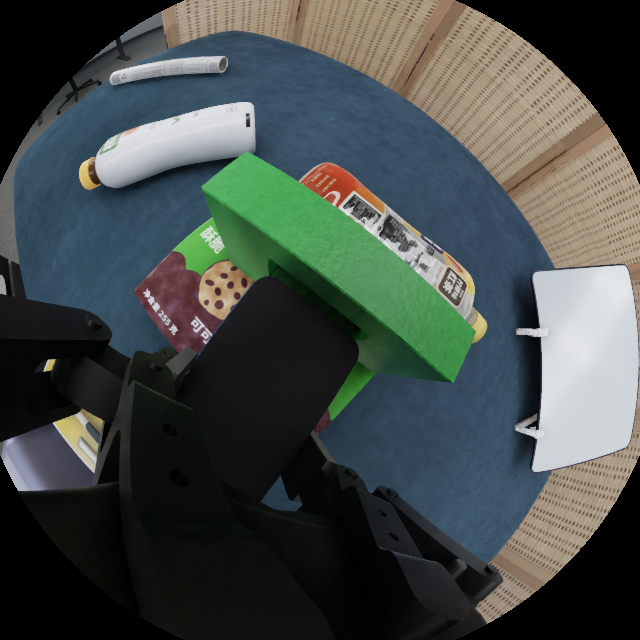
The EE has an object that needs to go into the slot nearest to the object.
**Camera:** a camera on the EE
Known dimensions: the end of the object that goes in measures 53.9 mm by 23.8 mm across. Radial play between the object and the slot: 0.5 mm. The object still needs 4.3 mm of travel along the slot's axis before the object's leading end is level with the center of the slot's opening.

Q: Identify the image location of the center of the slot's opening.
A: (315, 303)
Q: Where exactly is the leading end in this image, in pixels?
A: (311, 310)
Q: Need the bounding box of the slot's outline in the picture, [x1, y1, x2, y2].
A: [267, 256, 372, 341]
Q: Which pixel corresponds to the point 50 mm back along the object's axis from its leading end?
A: (244, 406)
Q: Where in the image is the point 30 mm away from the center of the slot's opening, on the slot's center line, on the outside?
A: (274, 357)
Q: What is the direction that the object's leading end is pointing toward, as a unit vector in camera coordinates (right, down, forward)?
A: [0.55, -0.80, 0.24]
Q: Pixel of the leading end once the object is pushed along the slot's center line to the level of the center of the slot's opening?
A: (317, 302)
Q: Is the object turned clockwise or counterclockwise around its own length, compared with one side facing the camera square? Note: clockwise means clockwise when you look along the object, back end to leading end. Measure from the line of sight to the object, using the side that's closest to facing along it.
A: clockwise
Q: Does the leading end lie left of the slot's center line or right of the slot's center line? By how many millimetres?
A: right, 0.4 mm
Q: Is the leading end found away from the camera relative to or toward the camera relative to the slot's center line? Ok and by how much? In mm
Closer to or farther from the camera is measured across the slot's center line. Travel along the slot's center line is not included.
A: toward, 3.4 mm
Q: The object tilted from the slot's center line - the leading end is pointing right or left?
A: left
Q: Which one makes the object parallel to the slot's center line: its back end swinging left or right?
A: left
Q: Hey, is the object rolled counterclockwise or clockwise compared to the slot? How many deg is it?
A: clockwise, 13°
